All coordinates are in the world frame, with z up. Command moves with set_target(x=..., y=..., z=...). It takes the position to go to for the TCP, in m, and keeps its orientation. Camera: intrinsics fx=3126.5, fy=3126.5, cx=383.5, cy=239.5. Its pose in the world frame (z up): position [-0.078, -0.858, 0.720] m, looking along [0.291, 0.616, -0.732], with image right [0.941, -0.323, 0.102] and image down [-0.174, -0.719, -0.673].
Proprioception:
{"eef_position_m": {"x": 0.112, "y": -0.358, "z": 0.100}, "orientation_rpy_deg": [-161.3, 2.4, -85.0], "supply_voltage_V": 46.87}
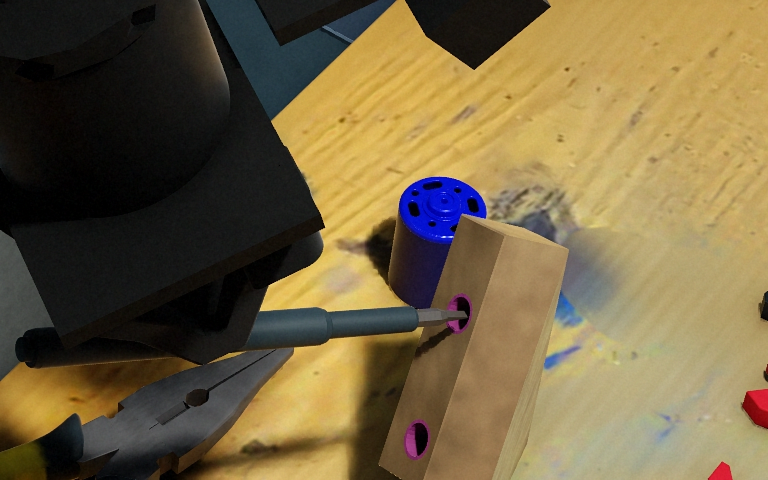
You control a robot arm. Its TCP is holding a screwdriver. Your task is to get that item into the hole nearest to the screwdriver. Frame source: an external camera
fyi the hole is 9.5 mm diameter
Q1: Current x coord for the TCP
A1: 0.112 m
